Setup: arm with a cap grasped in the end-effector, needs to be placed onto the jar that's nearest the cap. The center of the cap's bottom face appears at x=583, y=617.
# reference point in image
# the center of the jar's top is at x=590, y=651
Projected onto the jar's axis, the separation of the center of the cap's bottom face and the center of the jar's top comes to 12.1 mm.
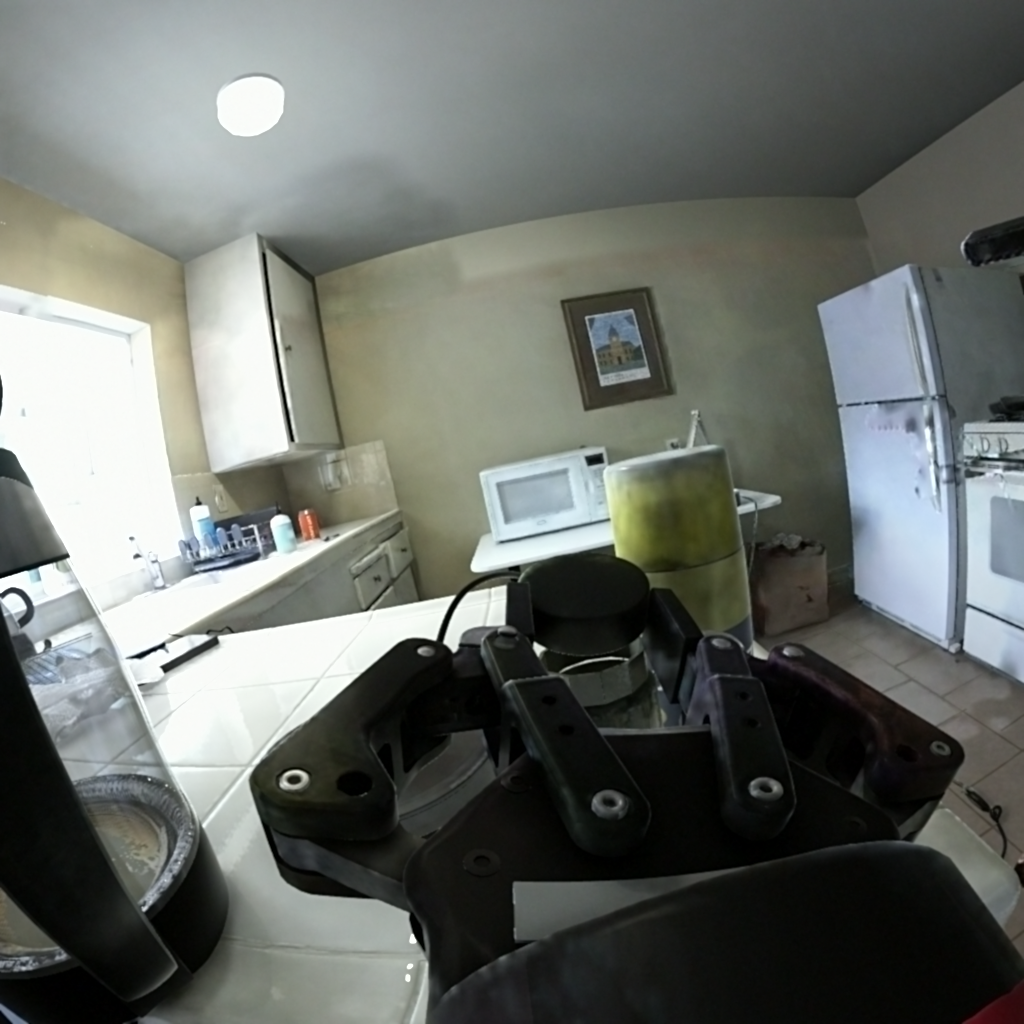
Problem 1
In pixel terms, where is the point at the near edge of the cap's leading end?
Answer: x=588, y=657
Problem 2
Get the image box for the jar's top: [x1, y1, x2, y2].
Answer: [536, 629, 643, 676]
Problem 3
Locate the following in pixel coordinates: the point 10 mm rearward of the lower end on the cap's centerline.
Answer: x=583, y=592
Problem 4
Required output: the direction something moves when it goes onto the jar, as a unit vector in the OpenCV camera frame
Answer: [0.21, 0.97, 0.11]
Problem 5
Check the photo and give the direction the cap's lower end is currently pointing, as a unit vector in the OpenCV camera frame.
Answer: [0.08, 0.92, 0.39]
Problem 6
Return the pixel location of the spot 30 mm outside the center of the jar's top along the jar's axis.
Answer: x=574, y=569
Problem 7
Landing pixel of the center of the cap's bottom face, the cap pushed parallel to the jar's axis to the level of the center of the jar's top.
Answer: x=589, y=648
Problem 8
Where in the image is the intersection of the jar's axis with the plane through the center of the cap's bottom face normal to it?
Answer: x=584, y=619
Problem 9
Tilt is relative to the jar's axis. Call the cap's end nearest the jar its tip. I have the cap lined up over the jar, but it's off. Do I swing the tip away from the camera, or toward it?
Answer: Toward the camera.
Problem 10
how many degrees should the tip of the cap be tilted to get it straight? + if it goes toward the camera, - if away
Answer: +16°
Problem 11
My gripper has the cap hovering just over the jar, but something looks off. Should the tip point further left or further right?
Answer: Further right.
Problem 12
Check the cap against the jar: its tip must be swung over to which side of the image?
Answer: Right
